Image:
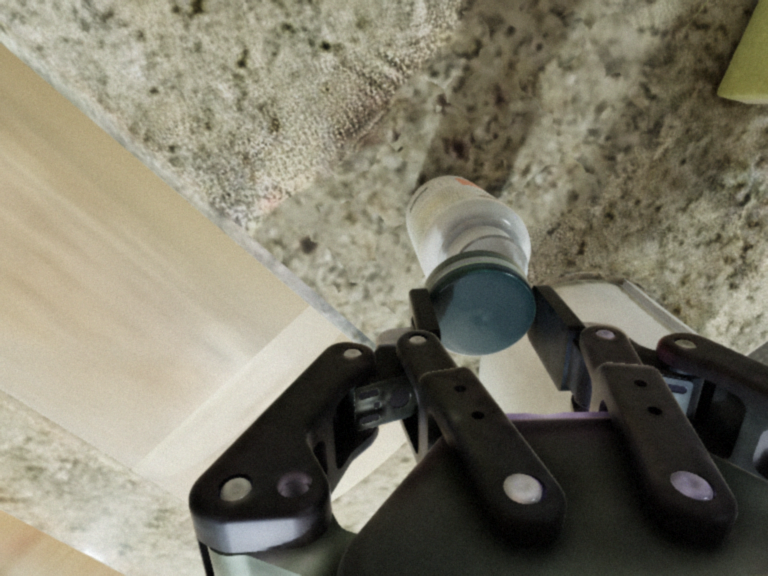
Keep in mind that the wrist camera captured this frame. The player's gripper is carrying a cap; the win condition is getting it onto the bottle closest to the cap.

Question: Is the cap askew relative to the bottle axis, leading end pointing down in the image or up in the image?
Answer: up
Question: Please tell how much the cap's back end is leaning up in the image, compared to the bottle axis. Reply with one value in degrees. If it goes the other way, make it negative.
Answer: -12.0
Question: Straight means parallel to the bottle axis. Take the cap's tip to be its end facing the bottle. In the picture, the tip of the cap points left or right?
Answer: right
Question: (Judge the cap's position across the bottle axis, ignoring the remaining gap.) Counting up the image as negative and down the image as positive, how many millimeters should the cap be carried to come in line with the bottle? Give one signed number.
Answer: -4.2 mm
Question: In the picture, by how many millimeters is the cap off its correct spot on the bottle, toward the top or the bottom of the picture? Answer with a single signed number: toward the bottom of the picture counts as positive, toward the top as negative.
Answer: +4.2 mm
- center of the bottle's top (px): [489, 272]
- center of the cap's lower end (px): [474, 295]
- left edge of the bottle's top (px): [451, 272]
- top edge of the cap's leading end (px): [480, 249]
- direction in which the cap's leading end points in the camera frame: [0.02, -0.55, 0.83]
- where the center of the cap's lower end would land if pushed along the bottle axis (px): [466, 281]
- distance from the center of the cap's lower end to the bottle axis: 10.4 mm
